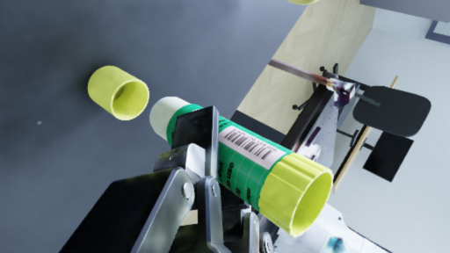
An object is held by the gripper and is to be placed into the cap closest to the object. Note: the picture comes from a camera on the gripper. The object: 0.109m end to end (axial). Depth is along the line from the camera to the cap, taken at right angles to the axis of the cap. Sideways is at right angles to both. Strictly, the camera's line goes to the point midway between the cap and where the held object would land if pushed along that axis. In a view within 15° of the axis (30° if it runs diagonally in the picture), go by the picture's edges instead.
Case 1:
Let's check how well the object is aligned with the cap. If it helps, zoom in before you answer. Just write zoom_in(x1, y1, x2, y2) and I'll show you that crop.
zoom_in(90, 30, 310, 250)
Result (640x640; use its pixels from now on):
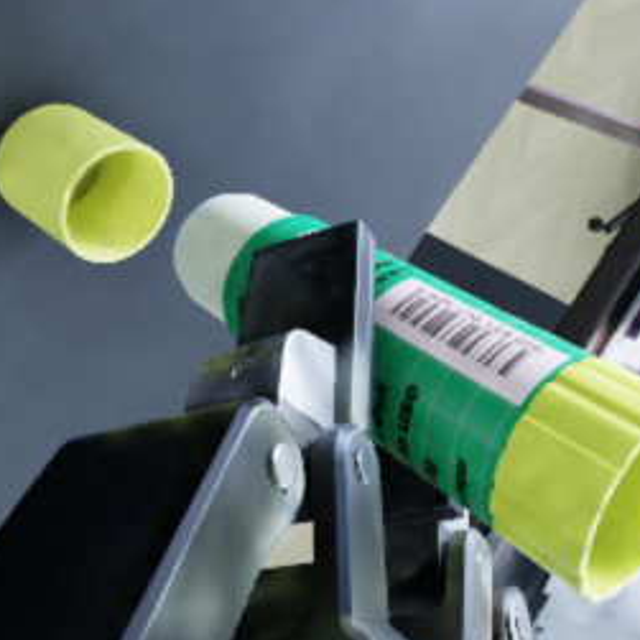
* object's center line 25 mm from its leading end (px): (286, 285)
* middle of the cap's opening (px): (120, 204)
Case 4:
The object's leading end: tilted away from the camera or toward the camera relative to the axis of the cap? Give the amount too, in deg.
away, 13°
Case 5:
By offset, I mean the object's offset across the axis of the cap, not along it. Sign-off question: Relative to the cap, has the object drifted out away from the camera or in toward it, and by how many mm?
Out away from the camera, 5 mm
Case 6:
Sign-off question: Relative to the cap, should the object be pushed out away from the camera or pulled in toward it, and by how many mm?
In toward the camera, 5 mm
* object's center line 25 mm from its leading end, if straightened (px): (301, 294)
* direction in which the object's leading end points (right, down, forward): [-0.67, -0.35, 0.65]
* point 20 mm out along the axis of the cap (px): (173, 239)
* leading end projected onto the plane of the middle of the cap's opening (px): (145, 198)
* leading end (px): (222, 246)
